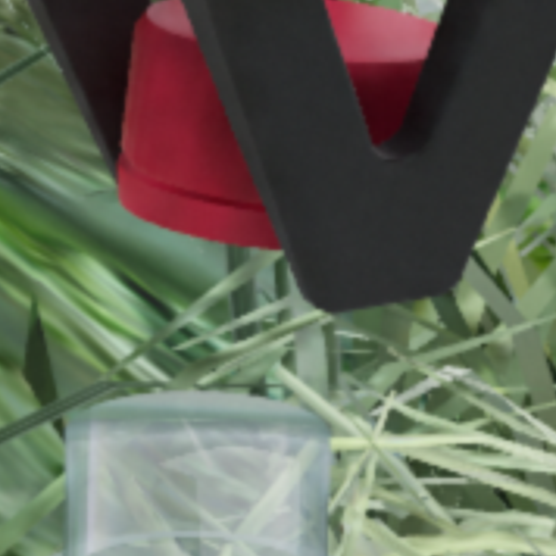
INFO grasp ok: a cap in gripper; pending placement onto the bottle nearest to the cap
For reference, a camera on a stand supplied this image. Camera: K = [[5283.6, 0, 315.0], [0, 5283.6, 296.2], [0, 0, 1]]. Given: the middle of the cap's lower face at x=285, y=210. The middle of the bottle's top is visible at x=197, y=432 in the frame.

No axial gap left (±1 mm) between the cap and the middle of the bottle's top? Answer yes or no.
No

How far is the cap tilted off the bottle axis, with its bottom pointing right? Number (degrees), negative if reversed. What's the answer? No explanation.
-4

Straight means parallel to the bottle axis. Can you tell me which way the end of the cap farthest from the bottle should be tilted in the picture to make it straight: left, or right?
Left

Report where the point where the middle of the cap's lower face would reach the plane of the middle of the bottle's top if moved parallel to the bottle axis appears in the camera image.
x=281, y=416

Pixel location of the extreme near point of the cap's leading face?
x=287, y=251

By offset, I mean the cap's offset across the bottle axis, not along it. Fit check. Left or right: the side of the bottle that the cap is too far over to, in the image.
Right

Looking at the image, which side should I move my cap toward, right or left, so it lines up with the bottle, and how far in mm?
Left, 7.9 mm

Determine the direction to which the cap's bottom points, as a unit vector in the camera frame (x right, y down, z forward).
[-0.10, 0.96, 0.25]

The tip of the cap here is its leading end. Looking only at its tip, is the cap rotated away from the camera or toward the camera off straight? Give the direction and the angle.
Toward the camera, 3°

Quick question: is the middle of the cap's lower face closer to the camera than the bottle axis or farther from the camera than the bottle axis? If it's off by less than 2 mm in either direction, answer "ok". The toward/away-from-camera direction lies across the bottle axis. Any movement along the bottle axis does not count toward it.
Farther

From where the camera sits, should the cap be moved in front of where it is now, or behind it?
in front
